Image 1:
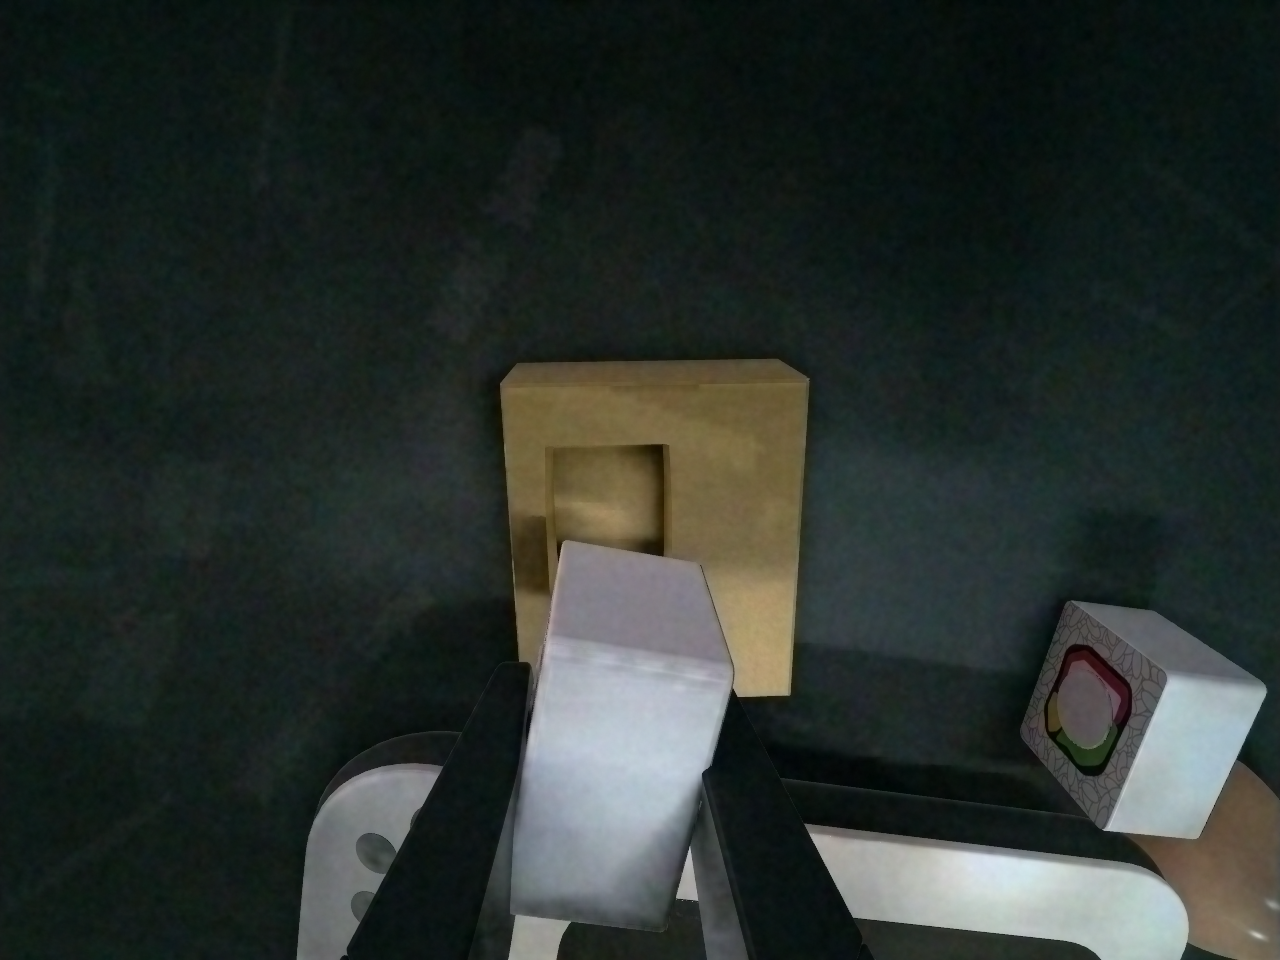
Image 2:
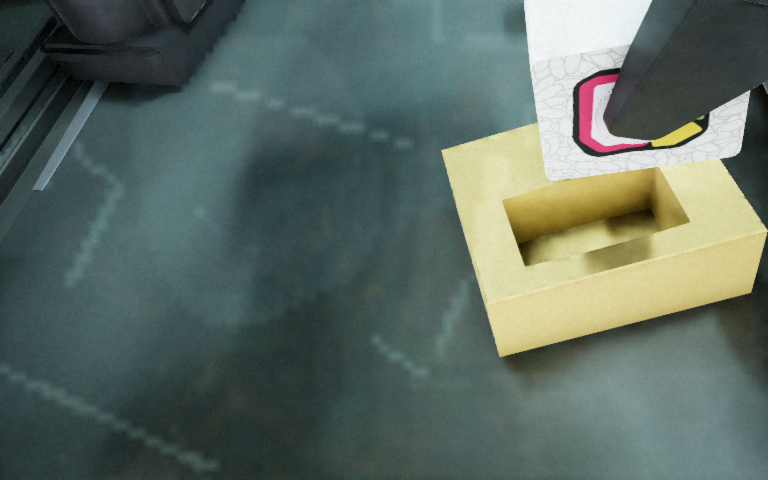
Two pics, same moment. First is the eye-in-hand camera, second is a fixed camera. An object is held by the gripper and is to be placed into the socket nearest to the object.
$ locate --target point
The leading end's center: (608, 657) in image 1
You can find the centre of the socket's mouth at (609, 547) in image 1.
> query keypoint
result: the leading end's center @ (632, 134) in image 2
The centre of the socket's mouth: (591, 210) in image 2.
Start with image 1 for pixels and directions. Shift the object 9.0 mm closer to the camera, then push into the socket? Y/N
No. Twist the object 12° counterclockwise, as seen from its back end. Then make that move, and guide it straight in.
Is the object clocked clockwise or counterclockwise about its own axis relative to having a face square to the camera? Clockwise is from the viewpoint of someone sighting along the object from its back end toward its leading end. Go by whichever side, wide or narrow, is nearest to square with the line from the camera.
clockwise
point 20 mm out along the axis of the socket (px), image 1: (610, 599)
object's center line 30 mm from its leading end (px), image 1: (609, 796)
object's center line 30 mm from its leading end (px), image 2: (632, 9)
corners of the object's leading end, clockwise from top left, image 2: (540, 115), (716, 87), (740, 156), (547, 182)
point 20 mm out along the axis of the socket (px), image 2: (588, 149)
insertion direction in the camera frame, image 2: [0.25, 0.61, 0.75]
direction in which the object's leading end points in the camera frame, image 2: [0.27, 0.60, 0.75]
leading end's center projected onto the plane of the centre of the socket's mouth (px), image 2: (630, 201)
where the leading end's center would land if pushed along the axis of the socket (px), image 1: (608, 594)
